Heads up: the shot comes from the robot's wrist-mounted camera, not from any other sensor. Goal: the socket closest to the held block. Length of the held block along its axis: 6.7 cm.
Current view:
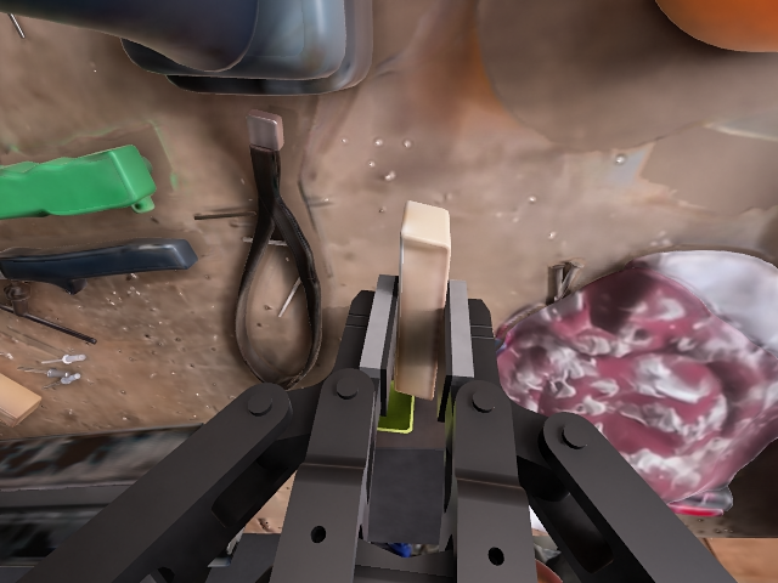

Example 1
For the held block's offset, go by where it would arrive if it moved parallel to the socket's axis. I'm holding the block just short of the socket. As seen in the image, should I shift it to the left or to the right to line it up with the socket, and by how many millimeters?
To the left, 12 mm

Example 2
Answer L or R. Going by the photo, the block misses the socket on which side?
R

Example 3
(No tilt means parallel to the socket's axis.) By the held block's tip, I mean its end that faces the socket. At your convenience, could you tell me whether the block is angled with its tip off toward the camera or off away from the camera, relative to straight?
Away

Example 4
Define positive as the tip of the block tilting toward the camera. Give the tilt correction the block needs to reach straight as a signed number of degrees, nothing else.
11

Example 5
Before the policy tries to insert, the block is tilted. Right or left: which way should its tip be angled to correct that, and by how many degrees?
Right, 7 degrees

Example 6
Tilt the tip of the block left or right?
Right

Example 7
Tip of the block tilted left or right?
Left
